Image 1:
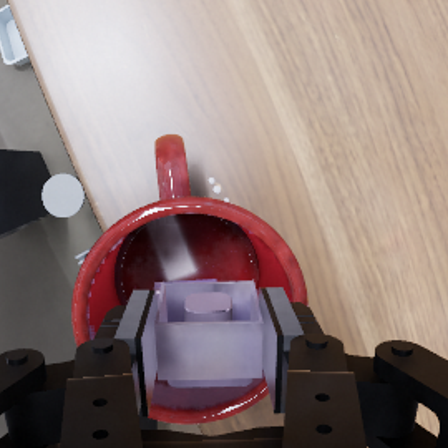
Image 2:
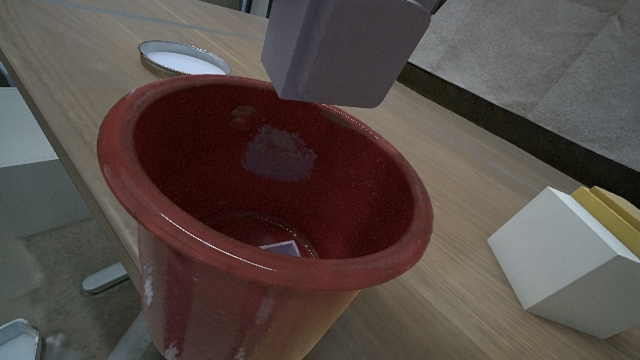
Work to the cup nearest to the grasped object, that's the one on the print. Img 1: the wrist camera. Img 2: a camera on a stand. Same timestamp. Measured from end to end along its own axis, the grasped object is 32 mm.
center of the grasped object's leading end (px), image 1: (208, 307)
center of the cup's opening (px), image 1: (191, 319)
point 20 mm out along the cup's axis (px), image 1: (192, 337)
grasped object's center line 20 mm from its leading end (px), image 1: (208, 333)
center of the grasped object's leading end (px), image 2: (318, 85)
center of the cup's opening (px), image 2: (297, 140)
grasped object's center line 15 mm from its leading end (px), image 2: (338, 35)
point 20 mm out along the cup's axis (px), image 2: (320, 76)
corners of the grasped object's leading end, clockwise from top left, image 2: (260, 59), (346, 75), (372, 108), (279, 99)
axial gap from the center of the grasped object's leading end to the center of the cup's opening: 14.7 mm
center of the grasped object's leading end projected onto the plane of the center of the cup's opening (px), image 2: (303, 127)
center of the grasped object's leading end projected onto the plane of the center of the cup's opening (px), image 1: (206, 296)

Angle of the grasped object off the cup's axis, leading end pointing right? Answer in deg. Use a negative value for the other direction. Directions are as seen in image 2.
-2

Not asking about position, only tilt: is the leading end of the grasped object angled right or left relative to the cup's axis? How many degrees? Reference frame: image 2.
2° left

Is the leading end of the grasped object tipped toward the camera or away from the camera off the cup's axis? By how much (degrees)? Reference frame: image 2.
9° away

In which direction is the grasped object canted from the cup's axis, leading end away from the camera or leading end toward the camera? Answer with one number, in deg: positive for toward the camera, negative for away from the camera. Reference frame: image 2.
-9

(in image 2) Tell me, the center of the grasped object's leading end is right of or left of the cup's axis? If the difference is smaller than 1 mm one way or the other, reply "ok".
ok

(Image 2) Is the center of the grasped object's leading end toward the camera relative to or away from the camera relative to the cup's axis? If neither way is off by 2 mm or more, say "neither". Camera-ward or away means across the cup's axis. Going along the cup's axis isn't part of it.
away

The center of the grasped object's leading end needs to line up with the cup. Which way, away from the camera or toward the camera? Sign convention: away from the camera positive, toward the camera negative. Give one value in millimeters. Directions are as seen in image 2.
-10.8

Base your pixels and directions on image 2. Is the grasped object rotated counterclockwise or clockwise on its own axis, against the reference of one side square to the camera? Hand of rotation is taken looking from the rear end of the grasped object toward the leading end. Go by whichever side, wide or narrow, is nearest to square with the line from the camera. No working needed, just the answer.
counterclockwise

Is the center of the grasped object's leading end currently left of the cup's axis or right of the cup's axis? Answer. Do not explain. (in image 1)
right

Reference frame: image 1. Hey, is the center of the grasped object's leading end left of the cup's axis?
no
